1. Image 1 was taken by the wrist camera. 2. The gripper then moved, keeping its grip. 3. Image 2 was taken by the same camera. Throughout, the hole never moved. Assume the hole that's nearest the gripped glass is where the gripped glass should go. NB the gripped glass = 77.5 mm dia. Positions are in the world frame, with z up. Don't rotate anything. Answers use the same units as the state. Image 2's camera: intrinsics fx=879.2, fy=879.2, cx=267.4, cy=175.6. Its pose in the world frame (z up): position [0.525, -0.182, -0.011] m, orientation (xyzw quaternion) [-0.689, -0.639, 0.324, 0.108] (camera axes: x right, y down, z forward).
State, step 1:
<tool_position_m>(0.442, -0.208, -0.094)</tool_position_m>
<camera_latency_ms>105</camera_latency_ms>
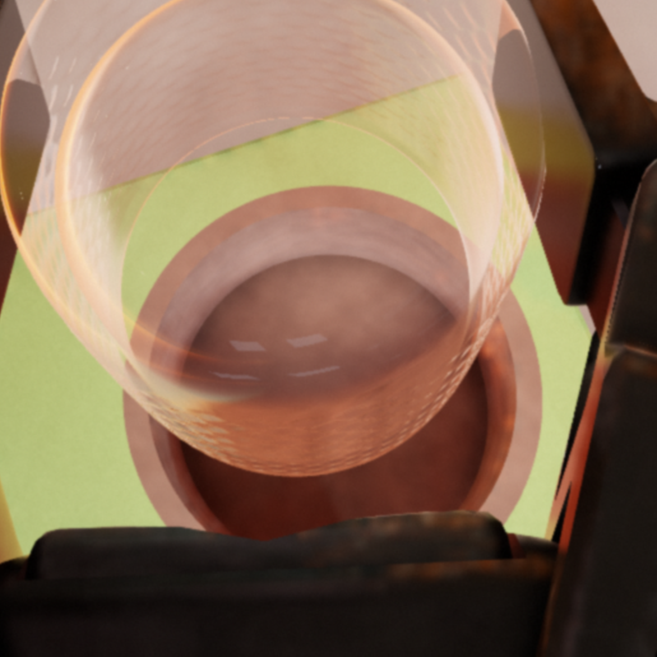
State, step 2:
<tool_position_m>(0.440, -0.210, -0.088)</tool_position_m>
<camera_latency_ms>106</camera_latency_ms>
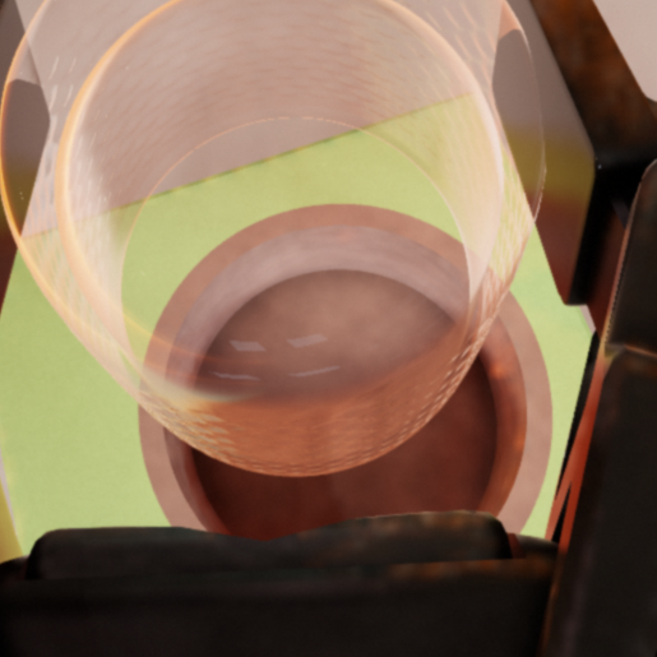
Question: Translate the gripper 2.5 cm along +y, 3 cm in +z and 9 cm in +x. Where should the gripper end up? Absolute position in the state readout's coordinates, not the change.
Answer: (0.530, -0.185, -0.058)
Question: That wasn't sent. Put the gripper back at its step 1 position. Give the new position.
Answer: (0.442, -0.208, -0.094)
